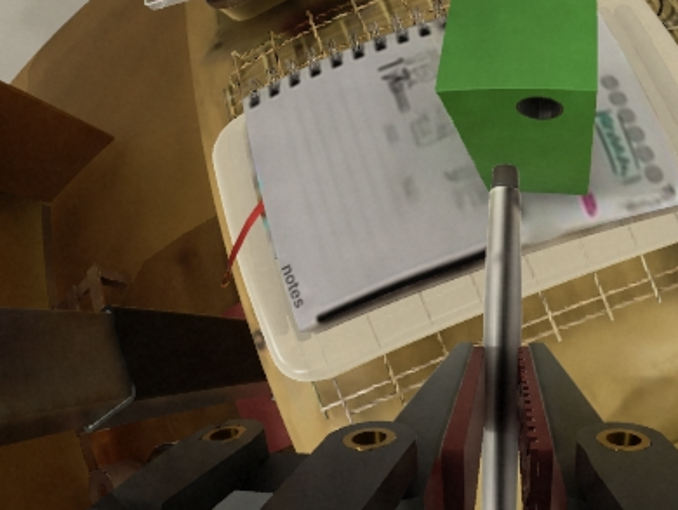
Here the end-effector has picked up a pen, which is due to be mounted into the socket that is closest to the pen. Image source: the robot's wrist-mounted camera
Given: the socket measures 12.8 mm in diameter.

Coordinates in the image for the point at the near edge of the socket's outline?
(541,97)
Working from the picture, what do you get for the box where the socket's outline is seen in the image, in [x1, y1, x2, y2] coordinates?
[518, 97, 560, 118]
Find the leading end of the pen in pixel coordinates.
(505,167)
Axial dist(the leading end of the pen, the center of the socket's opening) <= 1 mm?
no
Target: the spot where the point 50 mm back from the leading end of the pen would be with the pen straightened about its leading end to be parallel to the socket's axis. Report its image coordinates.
(491,338)
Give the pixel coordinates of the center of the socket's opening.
(539,108)
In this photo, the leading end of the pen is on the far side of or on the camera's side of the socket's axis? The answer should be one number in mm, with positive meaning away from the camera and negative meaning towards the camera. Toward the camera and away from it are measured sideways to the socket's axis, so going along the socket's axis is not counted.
-4.4
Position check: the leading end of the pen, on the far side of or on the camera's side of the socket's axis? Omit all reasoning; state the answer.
camera's side
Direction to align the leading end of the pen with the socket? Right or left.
right
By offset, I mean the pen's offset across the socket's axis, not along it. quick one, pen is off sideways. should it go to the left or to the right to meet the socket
to the right
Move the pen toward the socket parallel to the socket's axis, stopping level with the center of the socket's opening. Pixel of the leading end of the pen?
(511,99)
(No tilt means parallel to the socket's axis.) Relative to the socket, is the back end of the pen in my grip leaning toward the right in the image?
Yes
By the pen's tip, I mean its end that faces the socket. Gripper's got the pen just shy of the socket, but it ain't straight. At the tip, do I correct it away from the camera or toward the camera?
Away
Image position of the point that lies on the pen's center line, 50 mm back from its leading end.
(502,339)
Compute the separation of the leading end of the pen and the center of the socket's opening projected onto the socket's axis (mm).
24.1 mm
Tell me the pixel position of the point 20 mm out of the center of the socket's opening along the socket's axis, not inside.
(536,163)
